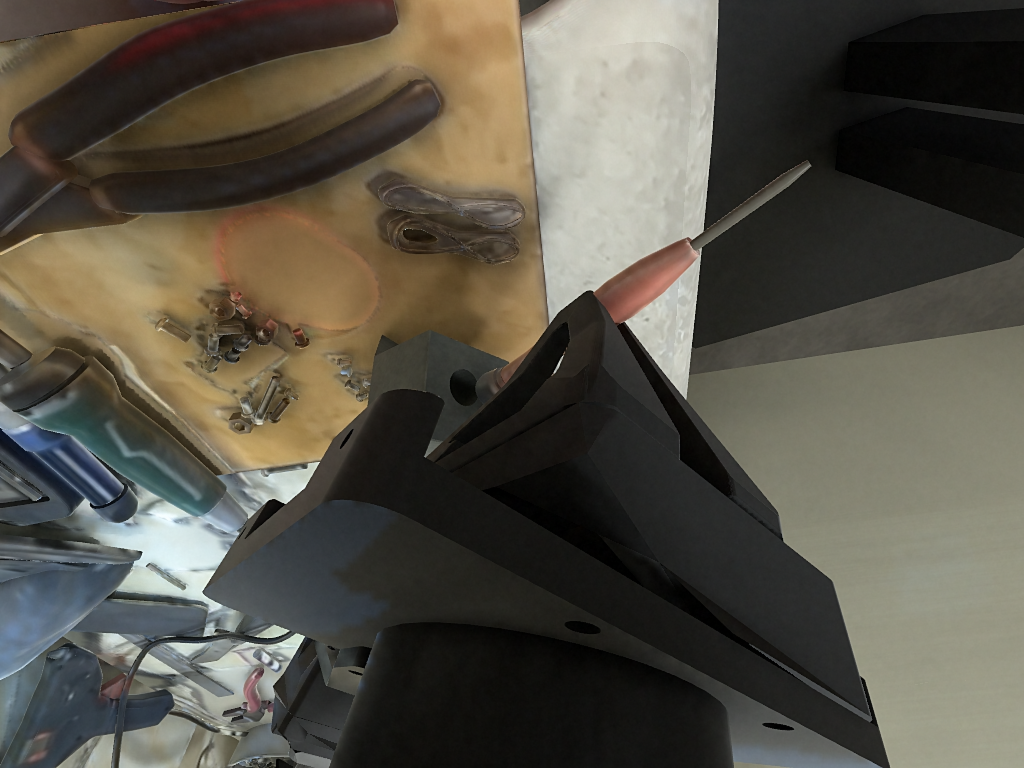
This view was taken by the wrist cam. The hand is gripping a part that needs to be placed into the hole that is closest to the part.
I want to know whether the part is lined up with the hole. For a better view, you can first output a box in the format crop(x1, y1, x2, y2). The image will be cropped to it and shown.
crop(430, 330, 530, 430)
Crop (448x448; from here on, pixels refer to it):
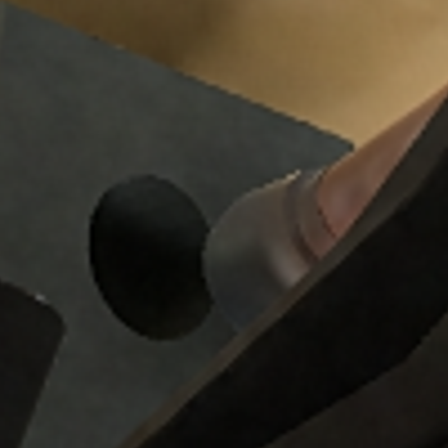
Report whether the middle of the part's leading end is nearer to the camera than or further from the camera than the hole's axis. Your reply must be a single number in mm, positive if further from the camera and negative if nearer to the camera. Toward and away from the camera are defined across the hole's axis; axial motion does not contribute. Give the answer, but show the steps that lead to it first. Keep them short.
Leading end at (252, 289), hole at (155, 257)
Gap along the axis ≈ 3.7 mm
Pushed straight in, it lands at (224, 297)
Its miss has a component of 54.5 px further from the camera
Scale that way ≈ 8.47 px/mm
Offset = 54.5 / 8.47 = 6.4 mm
Final answer: +6.4
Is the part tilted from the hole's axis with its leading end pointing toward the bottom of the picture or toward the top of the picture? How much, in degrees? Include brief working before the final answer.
Leading end at (252, 289)
10 mm back along its center line: (321, 240)
If it were straight, that would be at (333, 266)
The difference has a component of 28.8 px toward the top of the picture
At about 11.99 px/mm, that's 28.8 / 11.99 = 2.4 mm
Its rear end leans asin(2.4 / 10) = 14° that way, so its leading end points toward the bottom of the picture
Final answer: 14 deg down
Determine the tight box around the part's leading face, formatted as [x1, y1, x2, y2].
[195, 228, 307, 352]
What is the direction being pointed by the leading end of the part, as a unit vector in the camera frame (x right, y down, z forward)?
[-0.61, 0.43, 0.67]
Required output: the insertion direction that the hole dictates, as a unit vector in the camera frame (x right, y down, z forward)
[-0.72, 0.21, 0.67]
